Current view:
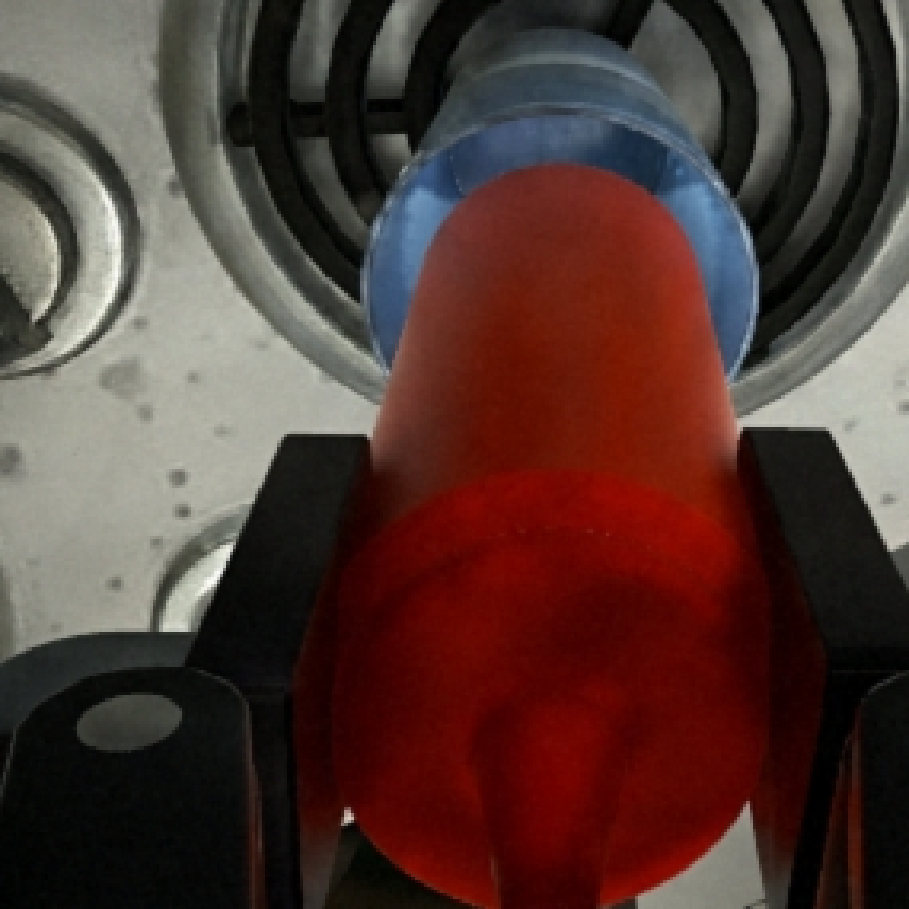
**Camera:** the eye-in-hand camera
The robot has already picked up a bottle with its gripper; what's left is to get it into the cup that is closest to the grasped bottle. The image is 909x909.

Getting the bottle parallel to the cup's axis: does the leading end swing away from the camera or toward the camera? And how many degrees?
Toward, 4 degrees

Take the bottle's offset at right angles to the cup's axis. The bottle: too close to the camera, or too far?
Too close

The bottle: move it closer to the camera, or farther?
Farther

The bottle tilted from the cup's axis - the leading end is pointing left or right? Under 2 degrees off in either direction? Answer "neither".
neither
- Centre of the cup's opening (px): (563, 296)
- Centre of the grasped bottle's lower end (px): (561, 294)
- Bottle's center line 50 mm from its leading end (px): (557, 486)
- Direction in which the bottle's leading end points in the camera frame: [-0.10, -0.34, 0.93]
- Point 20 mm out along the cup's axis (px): (564, 370)
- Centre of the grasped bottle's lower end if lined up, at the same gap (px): (563, 310)
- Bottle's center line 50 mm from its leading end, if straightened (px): (563, 521)
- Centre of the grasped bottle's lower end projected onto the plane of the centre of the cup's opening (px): (561, 281)
